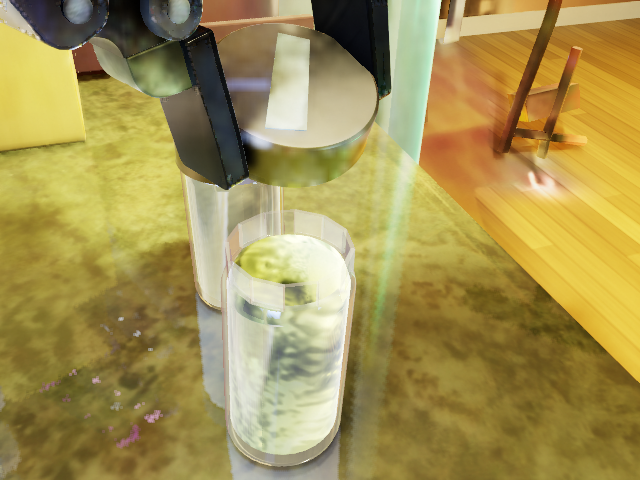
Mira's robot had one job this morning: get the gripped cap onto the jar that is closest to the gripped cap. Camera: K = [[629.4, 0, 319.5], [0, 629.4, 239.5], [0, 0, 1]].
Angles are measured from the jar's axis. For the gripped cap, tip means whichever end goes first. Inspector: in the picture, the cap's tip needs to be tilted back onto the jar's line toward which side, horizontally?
Right
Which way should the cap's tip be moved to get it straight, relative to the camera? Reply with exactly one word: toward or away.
toward
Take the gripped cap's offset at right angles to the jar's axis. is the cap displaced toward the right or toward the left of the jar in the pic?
toward the left
